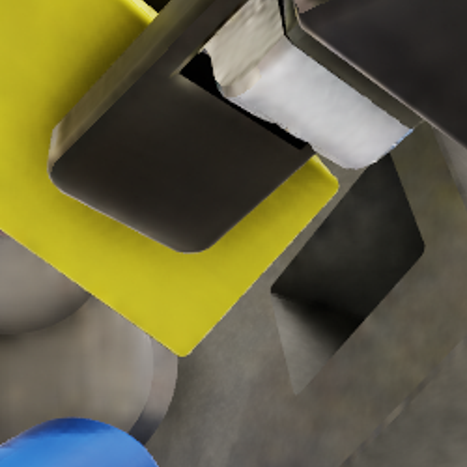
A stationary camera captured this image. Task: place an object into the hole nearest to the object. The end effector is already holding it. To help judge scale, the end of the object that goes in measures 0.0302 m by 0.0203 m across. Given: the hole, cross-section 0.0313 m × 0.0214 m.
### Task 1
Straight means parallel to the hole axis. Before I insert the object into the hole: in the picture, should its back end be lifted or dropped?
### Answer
Dropped
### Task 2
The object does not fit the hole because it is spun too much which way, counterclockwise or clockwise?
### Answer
counterclockwise
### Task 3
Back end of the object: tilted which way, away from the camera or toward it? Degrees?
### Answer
Toward the camera, 9°
